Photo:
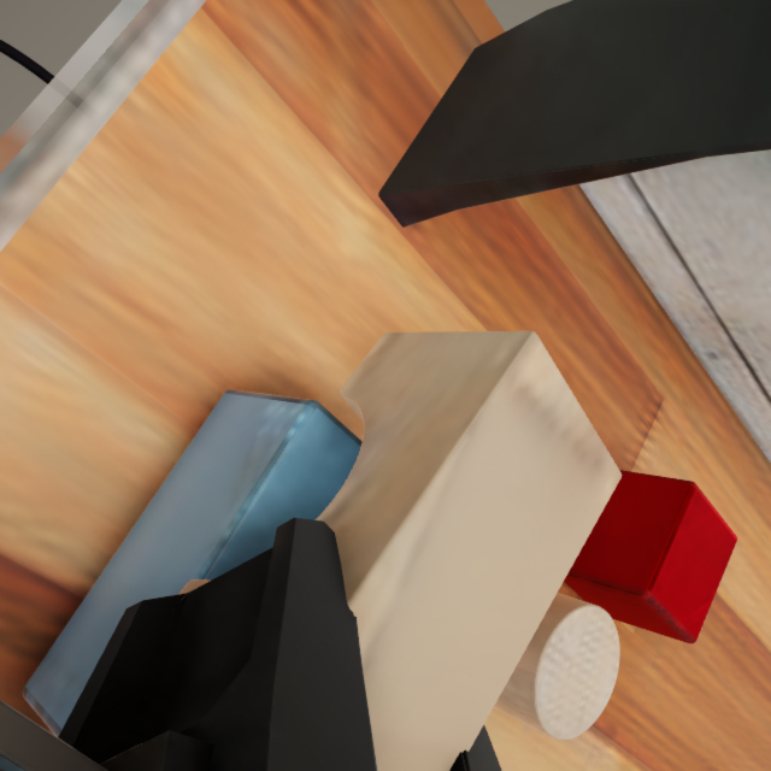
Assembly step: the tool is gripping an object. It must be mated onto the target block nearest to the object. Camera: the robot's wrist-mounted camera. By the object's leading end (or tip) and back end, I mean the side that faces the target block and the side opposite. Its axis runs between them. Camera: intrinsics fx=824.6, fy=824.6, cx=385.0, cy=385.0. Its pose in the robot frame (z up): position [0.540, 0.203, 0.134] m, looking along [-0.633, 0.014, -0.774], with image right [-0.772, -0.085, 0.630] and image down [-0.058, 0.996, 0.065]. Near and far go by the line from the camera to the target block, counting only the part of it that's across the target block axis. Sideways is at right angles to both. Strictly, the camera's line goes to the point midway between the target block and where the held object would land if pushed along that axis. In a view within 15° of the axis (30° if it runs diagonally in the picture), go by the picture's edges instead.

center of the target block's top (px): (273, 612)
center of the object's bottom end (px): (318, 547)
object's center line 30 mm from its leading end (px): (462, 595)
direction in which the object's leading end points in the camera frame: [-0.65, -0.04, 0.76]
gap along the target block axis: 5.1 mm
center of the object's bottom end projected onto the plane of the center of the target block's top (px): (299, 540)
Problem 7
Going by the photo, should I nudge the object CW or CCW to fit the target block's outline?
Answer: Nudge it 7° CCW.
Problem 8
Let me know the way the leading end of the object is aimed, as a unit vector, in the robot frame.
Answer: [0.02, 0.02, -1.00]
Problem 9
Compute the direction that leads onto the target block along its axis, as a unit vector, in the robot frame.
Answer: [0.00, 0.00, -1.00]
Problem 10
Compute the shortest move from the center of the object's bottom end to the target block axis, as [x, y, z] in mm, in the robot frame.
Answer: [3.6, 10.8, 0.0]
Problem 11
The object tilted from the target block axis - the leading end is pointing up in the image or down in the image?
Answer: down
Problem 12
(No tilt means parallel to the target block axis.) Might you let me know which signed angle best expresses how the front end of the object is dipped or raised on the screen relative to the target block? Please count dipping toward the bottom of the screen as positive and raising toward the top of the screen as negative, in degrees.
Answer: +2°
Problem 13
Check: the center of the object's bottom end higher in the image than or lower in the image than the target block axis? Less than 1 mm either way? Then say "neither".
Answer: higher
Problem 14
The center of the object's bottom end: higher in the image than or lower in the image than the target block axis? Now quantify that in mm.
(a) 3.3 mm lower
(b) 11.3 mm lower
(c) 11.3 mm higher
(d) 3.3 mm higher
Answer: c
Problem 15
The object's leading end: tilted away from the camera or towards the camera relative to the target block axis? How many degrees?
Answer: 0°
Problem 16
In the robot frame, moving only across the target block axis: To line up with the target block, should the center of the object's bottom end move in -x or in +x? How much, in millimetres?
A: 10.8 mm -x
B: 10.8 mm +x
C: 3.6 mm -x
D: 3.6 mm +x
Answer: D
